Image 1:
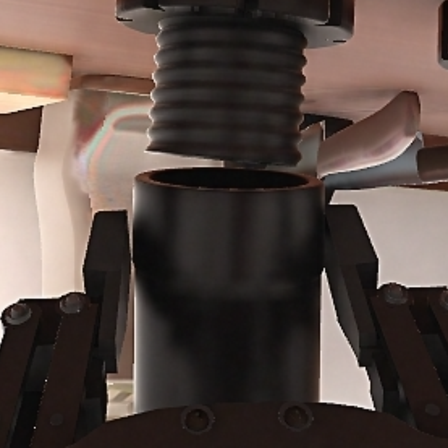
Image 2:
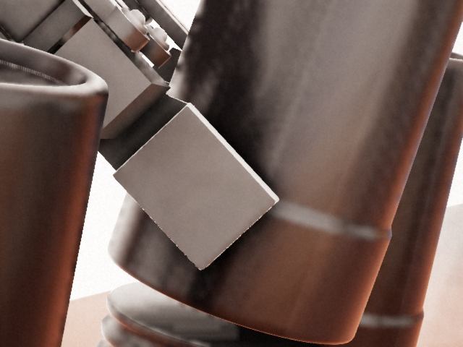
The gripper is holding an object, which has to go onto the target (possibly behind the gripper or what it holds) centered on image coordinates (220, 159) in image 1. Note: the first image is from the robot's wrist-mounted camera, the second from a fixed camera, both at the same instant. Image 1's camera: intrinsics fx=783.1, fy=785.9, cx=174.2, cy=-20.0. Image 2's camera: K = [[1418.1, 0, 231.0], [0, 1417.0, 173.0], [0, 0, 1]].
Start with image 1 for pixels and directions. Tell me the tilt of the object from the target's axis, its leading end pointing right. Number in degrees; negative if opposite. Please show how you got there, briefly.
Leading end at (228, 177)
30 mm back along its center line: (226, 315)
If it were straight, that would be at (217, 318)
The difference has a component of 9.0 px right
At about 4.52 px/mm, that's 9.0 / 4.52 = 2.0 mm
Its rear end leans asin(2.0 / 30) = 4° that way, so its leading end points left
Answer: -4
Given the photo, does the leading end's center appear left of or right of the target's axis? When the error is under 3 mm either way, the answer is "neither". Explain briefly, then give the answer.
Leading end at (228, 177), target at (220, 159)
Gap along the axis ≈ 3.8 mm
Pushed straight on, it lands at (229, 160)
Its miss has a component of 8.8 px right
Scale that way ≈ 4.38 px/mm
Offset = 8.8 / 4.38 = 2.0 mm
Answer: neither
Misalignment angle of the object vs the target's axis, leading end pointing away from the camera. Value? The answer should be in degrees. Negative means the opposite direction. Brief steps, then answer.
If it were straight, the object would be seen about 90° from end-on
It's seen about 97° from end-on
Its rear end leans 97 - 90 = 7° away from the camera, so its leading end points toward the camera
Answer: -7
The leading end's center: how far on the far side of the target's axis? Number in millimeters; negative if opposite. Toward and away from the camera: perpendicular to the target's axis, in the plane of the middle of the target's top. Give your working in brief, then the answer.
Image 1: leading end at (228, 177), target at (220, 159)
Image 2: leading end at (230, 293), target at (213, 315)
Let g be the gap along the axis, d the offset away from image 1's camera, and s the offset to the right in image 1
s ≈ 2.0 mm
In image 1 it looks 3.8 mm out along the axis: 1.0 g + 0.01 d = 3.8
In image 2 it looks 1.9 mm across the axis (right is positive): 1.0 d + 0.06 s = 1.9
Solving: g = 3.8 mm, d = 1.8 mm
Answer: 1.8
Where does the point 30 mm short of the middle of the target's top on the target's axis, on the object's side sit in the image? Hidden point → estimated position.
(209, 300)
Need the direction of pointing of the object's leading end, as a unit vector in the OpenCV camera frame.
[0.02, -0.99, 0.12]
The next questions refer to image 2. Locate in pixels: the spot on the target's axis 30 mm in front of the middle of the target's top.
(253, 139)
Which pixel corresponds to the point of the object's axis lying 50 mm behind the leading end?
(333, 5)
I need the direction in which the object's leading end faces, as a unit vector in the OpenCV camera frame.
[-0.33, 0.94, 0.12]
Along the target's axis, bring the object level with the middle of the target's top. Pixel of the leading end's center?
(225, 314)
